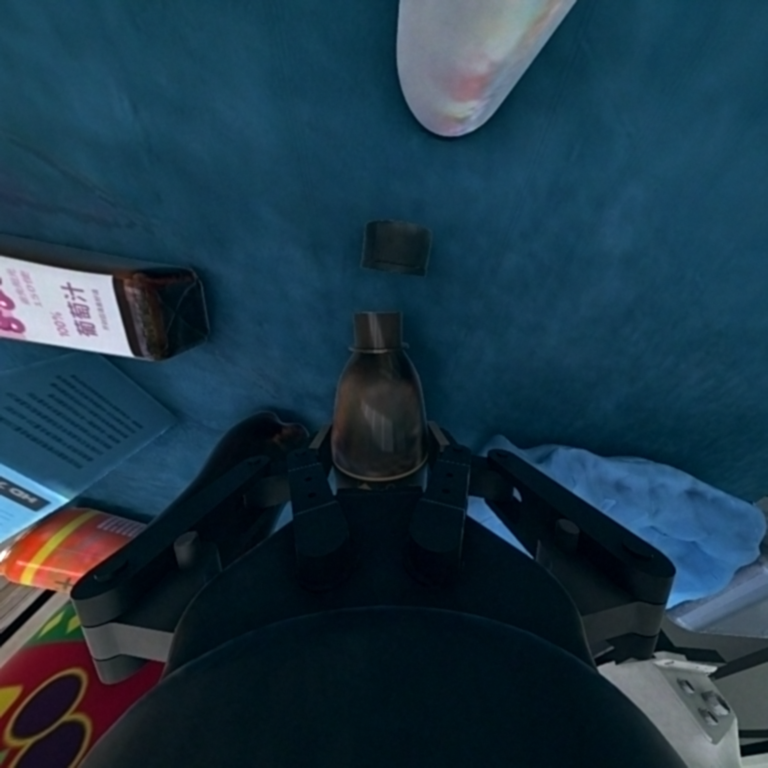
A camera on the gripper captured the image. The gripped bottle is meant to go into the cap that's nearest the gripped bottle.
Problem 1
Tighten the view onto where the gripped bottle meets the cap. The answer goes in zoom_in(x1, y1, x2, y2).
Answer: zoom_in(270, 210, 530, 470)
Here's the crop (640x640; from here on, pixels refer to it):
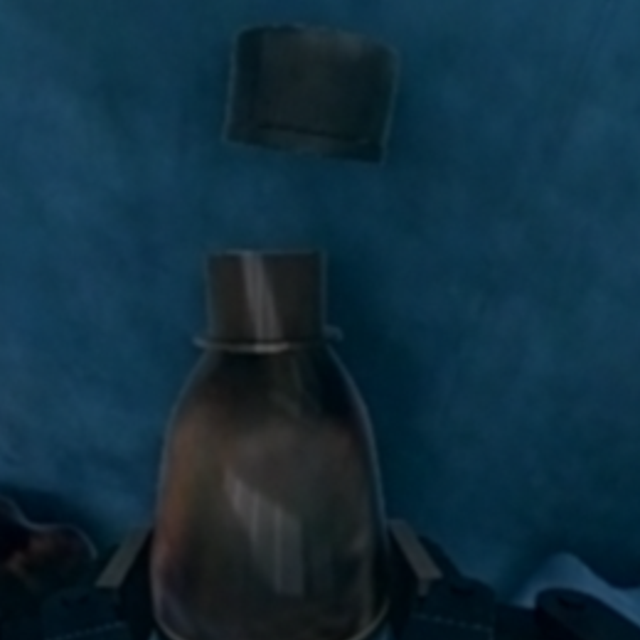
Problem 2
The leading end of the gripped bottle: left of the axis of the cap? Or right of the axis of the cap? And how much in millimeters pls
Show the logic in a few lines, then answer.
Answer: Leading end at (265, 251), cap at (303, 152)
Gap along the axis ≈ 19.4 mm
Pushed straight in, it lands at (277, 149)
Its miss has a component of 26.1 px left
Scale that way ≈ 5.15 px/mm
Offset = 26.1 / 5.15 = 5.1 mm
Final answer: 5.1 mm left
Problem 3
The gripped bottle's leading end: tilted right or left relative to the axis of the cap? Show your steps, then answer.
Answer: Leading end at (265, 251)
50 mm back along its center line: (270, 473)
If it were straight, that would be at (240, 458)
The difference has a component of 31.4 px right
At about 4.12 px/mm, that's 31.4 / 4.12 = 7.6 mm
Its back end leans asin(7.6 / 50) = 9° that way, so its leading end points left
Final answer: left
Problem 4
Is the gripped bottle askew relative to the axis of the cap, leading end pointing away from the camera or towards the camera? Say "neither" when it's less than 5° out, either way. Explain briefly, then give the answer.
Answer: If it were straight, the gripped bottle would be seen about 99° from end-on
It's seen about 90° from end-on
Its back end leans 99 - 90 = 9° towards the camera, so its leading end points away from the camera
Final answer: away
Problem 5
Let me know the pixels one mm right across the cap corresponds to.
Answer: 5.1
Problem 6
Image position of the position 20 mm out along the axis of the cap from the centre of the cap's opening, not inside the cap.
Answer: (288, 257)
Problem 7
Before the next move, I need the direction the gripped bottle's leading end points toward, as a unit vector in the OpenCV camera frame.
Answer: [-0.02, -0.95, -0.31]
